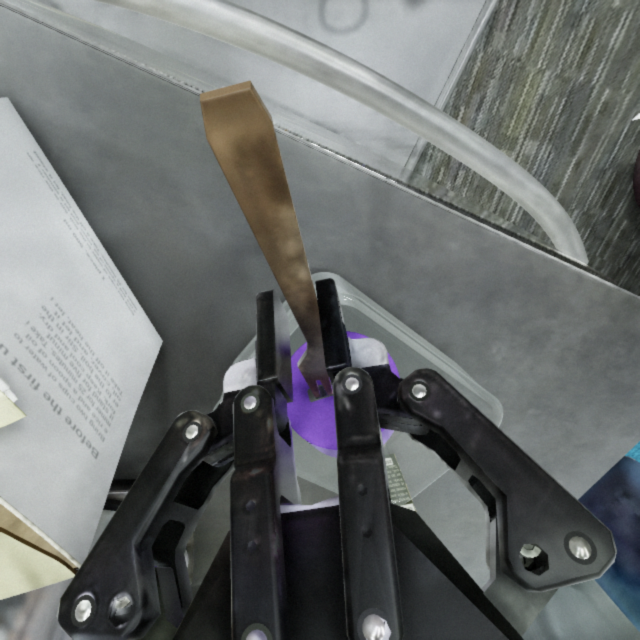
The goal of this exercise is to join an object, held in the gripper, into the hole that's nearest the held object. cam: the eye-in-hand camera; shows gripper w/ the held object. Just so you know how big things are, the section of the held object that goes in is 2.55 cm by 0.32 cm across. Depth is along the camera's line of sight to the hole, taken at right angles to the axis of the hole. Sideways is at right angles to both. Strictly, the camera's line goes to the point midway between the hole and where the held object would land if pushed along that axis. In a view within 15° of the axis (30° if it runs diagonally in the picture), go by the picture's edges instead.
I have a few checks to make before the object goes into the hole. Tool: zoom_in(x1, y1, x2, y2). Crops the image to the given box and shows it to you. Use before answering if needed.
zoom_in(250, 300, 390, 440)
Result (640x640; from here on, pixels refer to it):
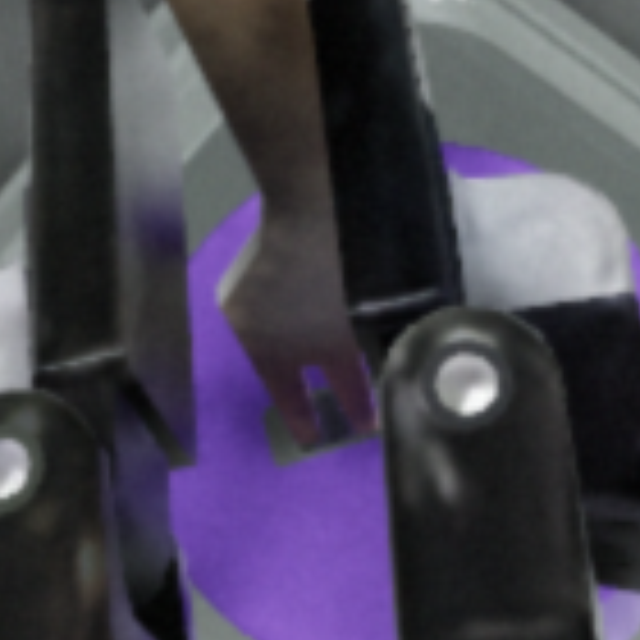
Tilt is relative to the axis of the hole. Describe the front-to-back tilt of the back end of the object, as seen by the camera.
Leaning away from the camera
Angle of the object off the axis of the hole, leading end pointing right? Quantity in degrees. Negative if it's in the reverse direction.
-2
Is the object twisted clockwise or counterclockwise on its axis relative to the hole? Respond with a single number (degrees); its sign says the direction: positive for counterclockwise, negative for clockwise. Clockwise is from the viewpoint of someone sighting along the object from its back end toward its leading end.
-7
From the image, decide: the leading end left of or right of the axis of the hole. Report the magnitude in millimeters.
2.3 mm left
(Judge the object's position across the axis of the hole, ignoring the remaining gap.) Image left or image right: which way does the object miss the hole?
Image left
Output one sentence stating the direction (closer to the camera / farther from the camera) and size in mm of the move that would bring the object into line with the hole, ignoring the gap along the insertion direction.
Move it 3.4 mm farther from the camera.
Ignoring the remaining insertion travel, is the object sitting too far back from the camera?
No.
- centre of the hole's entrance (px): (405, 394)
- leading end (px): (395, 416)
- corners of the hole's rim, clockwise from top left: (287, 405), (508, 334), (524, 383), (300, 454)
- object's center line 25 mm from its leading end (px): (365, 337)
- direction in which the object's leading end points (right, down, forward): [0.16, 0.50, 0.85]
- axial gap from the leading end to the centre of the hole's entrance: 4.5 mm
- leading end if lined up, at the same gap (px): (400, 384)
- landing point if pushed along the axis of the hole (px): (400, 426)
